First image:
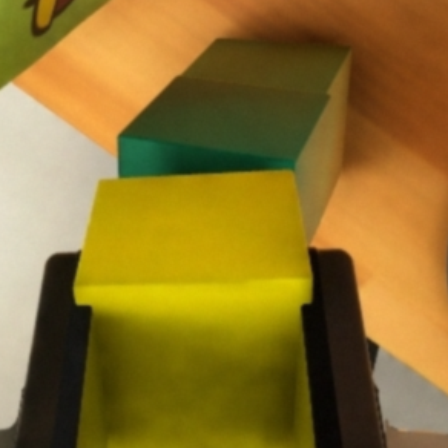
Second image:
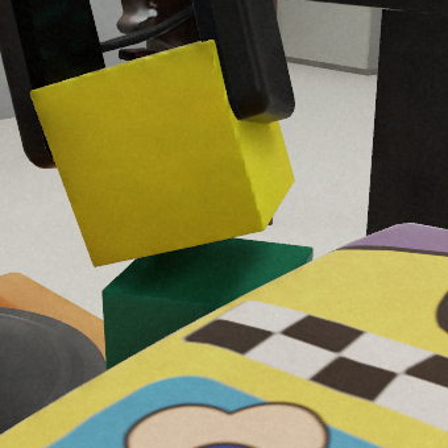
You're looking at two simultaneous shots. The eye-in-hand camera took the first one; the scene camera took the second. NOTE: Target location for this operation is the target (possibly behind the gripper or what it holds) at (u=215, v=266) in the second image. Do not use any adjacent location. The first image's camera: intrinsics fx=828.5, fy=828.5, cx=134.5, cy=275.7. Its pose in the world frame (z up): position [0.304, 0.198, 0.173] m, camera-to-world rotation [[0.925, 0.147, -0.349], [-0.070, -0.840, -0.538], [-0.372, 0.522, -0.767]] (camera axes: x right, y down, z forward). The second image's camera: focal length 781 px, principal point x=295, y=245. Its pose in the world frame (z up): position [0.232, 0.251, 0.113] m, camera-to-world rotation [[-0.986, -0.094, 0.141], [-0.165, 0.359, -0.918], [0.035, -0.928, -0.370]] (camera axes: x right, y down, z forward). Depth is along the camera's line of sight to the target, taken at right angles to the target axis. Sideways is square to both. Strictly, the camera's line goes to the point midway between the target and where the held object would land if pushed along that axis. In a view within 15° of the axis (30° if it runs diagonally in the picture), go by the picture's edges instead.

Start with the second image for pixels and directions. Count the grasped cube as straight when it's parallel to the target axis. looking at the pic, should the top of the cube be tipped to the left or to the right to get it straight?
right

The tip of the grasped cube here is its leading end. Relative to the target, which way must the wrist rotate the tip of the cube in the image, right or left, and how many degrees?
Left, 17 degrees

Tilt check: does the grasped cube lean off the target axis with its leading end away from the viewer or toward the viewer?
toward

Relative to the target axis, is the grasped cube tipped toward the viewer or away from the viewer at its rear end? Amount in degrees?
6° away

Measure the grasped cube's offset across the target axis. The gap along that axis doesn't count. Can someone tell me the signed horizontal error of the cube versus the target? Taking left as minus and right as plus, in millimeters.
-2 mm

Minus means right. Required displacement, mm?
-2 mm

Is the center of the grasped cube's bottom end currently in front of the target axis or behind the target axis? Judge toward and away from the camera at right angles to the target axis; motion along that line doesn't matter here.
behind

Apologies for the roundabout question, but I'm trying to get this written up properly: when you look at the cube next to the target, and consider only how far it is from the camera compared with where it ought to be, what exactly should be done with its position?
Move it closer to the camera

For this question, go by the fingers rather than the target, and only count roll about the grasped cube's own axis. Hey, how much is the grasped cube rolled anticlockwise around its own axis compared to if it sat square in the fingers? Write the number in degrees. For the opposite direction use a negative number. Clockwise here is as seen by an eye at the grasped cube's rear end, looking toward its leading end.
1

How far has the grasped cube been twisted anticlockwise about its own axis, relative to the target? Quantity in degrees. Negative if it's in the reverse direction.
4
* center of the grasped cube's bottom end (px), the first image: x=198, y=257
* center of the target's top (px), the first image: x=199, y=228
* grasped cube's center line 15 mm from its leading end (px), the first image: x=197, y=314
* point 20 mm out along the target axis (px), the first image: x=157, y=293
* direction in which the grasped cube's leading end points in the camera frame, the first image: [0.07, -0.56, 0.83]
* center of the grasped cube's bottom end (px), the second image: x=202, y=220
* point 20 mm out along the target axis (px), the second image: x=215, y=154
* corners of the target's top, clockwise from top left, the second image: x=98, y=289, x=166, y=228, x=315, y=246, x=277, y=313
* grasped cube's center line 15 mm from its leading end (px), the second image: x=175, y=136
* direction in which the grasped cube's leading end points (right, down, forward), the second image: [0.26, 0.92, 0.29]
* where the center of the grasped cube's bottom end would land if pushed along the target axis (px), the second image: x=202, y=263
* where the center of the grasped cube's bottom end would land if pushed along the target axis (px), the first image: x=214, y=232

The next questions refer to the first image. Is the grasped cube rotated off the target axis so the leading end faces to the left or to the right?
left

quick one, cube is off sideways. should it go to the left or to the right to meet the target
to the left

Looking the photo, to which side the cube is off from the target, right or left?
Right
